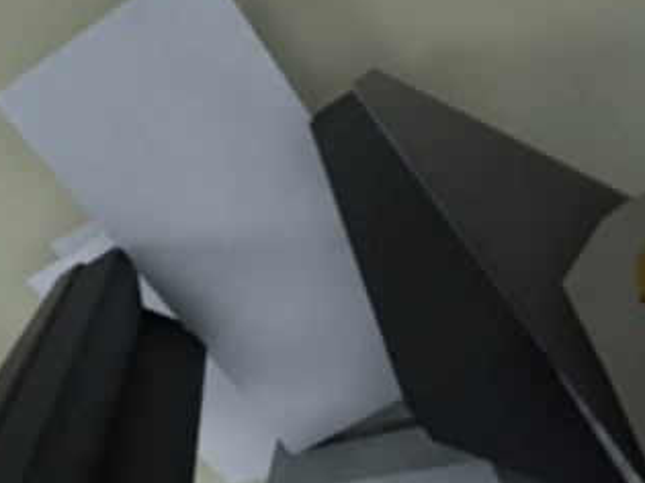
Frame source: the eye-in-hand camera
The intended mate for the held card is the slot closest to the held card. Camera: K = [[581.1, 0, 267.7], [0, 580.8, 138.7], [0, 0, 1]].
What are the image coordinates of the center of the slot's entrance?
[394, 426]
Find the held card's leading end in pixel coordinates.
[380, 406]
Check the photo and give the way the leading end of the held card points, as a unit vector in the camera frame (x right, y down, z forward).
[0.55, 0.79, 0.27]
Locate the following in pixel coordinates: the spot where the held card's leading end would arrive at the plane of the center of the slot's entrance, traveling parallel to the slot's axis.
[388, 416]
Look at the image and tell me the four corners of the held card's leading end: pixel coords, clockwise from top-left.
[293, 450], [471, 355], [473, 360], [293, 455]
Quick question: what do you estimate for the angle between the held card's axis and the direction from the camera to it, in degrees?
49 degrees
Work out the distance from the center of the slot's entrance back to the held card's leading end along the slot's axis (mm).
2 mm
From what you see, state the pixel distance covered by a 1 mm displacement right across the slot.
6.3
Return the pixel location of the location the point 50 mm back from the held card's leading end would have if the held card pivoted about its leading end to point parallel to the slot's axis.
[198, 172]
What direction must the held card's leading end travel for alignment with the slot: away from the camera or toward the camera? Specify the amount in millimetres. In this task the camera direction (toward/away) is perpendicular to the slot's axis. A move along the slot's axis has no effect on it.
toward, 3 mm
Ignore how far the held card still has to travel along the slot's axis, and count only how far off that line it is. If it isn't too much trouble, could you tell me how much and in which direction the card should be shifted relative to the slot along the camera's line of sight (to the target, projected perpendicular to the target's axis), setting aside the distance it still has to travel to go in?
3 mm toward the camera
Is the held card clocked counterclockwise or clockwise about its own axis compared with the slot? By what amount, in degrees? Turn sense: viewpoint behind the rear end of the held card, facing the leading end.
counterclockwise, 19 degrees
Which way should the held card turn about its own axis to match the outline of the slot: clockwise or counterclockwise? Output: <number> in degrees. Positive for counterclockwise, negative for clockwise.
-19
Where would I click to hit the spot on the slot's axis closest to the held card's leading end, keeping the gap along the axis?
[386, 416]
